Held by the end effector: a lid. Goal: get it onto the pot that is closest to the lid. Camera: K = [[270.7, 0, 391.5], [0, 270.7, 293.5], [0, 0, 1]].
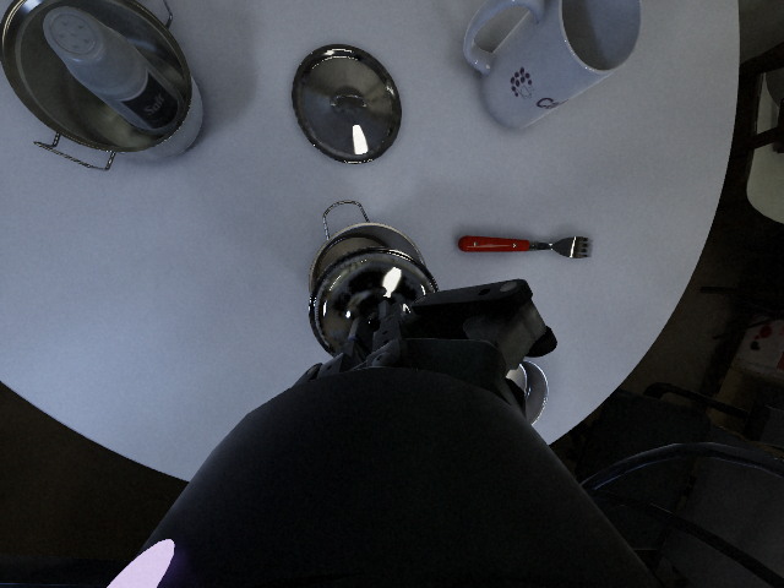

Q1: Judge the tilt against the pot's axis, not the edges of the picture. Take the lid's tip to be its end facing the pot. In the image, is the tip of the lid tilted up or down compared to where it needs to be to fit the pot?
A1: up
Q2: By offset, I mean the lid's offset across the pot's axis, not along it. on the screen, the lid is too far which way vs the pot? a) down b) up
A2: a
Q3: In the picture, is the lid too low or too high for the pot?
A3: It's too low in the picture.
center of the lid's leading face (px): (376, 312)
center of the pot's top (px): (371, 284)
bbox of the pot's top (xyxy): [308, 222, 428, 343]
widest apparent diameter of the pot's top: 122 px
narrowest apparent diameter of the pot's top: 119 px
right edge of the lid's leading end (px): (440, 312)
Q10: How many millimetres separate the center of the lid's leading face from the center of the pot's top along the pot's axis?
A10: Hard to tell from nearly end-on: about 15 to 37 mm. A side view would help.
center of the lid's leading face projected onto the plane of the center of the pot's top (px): (371, 307)
